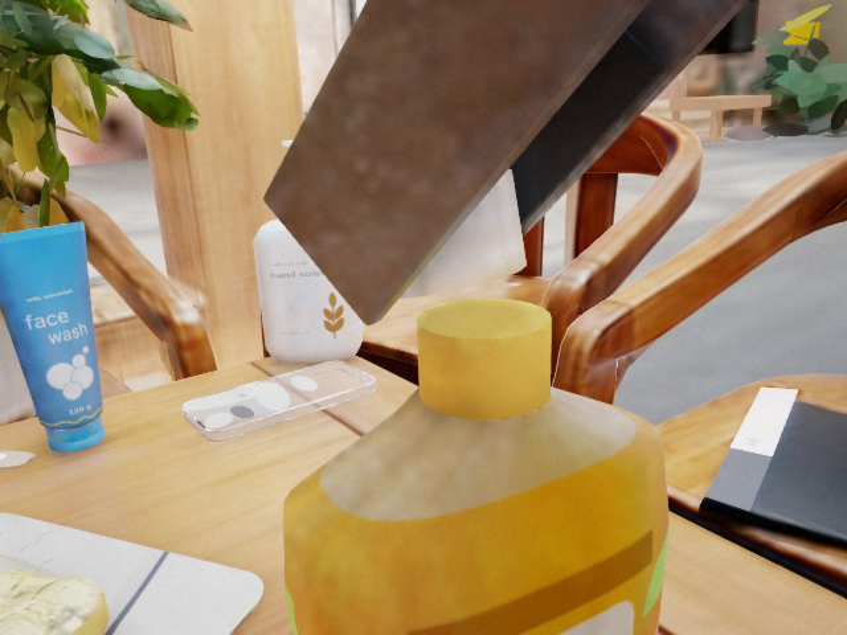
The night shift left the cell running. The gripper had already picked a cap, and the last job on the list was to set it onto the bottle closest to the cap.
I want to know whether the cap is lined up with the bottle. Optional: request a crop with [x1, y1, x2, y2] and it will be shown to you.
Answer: [270, 150, 600, 480]
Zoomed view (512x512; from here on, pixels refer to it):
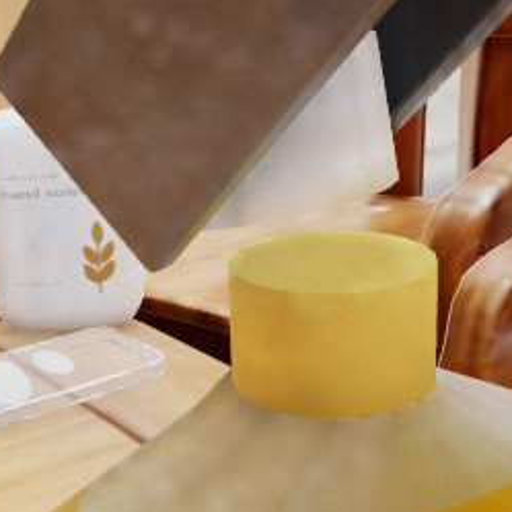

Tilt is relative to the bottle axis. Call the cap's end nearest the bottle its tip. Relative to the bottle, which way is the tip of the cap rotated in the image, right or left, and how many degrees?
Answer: Right, 8.5 degrees

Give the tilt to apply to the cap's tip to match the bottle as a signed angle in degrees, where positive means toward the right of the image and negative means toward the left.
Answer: -8.5°

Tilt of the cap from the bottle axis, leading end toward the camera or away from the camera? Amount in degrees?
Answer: 4.1 degrees toward

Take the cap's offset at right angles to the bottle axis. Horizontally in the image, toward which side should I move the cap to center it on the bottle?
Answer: The right.

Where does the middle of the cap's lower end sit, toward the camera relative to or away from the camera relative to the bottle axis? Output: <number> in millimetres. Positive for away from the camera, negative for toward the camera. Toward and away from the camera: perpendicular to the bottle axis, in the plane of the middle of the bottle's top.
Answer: 3

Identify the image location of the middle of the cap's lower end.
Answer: [271, 196]

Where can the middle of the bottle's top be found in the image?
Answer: [332, 259]

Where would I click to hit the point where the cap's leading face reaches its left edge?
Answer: [146, 218]

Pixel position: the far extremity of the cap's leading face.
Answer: [275, 175]

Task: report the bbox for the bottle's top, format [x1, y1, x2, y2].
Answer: [229, 230, 436, 293]

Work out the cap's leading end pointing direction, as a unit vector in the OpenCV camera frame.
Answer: [0.18, 0.96, 0.22]

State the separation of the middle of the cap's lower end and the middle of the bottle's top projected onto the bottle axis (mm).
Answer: 7

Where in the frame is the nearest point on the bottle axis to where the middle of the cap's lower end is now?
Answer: [331, 201]

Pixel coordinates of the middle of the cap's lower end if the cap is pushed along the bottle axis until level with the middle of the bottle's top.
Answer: [273, 252]
